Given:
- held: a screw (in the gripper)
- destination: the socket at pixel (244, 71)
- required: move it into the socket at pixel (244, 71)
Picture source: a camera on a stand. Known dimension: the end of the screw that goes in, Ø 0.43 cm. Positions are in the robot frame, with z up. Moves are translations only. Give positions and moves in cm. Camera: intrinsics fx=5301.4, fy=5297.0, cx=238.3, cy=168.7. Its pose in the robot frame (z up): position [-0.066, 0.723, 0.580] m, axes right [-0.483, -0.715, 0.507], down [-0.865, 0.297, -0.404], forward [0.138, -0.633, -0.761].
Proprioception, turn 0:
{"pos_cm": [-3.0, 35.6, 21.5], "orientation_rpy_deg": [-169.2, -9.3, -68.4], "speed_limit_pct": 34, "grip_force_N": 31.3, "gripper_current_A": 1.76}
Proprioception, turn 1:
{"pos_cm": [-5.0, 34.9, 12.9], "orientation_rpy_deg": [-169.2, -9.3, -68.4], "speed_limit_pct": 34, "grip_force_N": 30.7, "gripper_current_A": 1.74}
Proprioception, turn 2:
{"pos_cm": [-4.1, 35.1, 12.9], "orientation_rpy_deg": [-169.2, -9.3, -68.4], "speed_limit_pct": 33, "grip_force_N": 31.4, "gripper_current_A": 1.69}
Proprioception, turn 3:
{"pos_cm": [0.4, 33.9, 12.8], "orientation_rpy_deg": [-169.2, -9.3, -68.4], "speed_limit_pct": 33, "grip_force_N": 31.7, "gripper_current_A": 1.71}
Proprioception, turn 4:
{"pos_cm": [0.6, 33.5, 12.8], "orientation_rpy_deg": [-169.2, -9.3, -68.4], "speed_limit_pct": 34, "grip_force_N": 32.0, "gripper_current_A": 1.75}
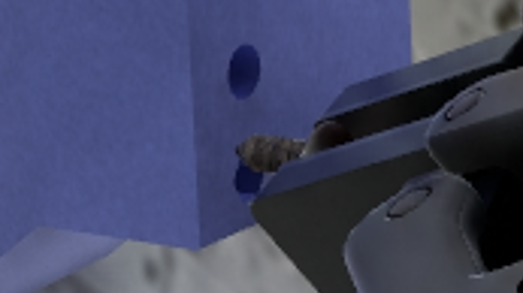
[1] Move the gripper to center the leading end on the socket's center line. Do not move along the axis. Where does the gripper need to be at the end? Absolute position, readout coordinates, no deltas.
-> [1.2, 32.8, 13.1]
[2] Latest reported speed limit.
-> 34%
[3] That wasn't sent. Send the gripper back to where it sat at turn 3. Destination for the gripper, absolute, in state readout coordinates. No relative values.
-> [0.4, 33.9, 12.8]
